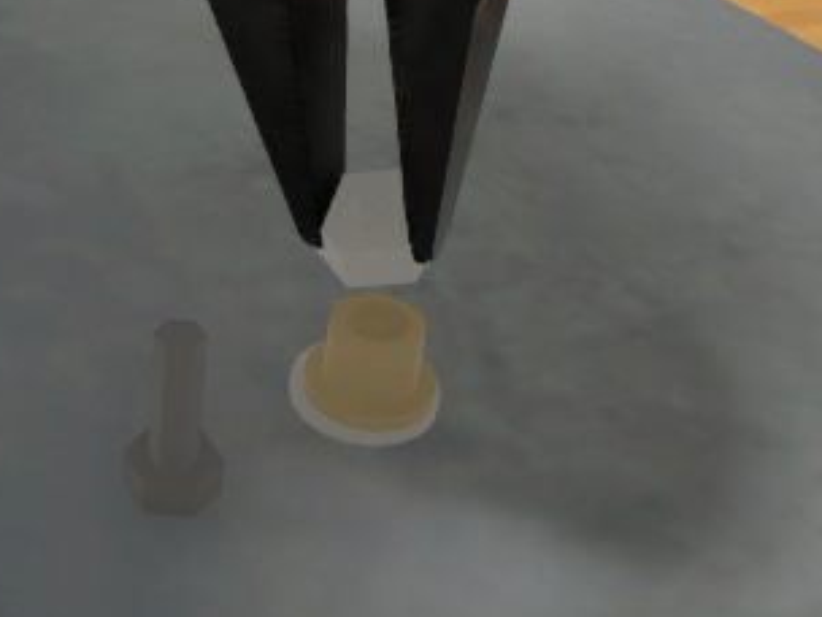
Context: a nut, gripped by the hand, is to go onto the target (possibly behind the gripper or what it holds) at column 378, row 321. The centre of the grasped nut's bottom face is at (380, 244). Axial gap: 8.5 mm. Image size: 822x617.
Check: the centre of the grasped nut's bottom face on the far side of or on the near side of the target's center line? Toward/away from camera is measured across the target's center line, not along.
Far side
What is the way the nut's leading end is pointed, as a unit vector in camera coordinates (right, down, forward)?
[0.27, 0.71, 0.65]
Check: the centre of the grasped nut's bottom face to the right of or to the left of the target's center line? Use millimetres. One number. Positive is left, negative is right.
0.9
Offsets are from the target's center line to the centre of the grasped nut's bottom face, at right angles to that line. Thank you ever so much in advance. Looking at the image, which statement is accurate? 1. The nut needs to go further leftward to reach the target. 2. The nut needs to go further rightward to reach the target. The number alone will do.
2
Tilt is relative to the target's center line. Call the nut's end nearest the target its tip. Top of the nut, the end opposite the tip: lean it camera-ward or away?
Away
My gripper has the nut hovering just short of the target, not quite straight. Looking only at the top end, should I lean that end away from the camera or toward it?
Away from the camera.
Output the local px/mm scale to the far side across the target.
5.6
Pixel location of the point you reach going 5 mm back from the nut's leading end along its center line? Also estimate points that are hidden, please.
(373, 209)
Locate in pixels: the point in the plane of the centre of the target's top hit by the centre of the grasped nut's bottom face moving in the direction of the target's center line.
(370, 312)
